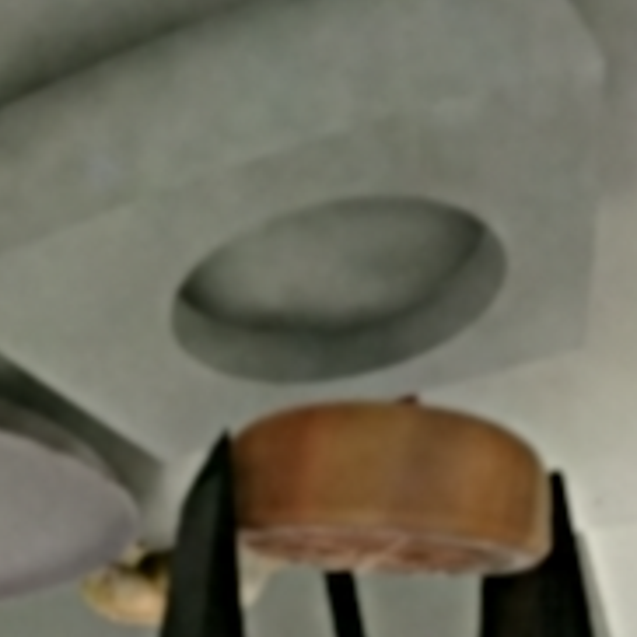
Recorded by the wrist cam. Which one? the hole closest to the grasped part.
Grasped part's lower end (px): [386, 439]
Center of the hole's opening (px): [342, 305]
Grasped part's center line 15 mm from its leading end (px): [380, 525]
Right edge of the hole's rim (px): [507, 270]
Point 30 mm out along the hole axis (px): [377, 465]
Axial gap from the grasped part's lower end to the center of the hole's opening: 23 mm
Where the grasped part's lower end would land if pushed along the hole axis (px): [360, 323]
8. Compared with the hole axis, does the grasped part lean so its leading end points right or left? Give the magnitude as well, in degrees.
15.3 deg right
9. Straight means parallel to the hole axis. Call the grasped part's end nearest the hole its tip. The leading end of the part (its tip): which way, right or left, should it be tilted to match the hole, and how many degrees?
Left, 15.3°
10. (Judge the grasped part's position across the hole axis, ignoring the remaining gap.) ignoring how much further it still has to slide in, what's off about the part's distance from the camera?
it's too far
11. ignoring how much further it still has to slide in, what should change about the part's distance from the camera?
make it closer
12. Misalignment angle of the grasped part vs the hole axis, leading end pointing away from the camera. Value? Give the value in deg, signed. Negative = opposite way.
-3.3
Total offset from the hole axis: 8 mm
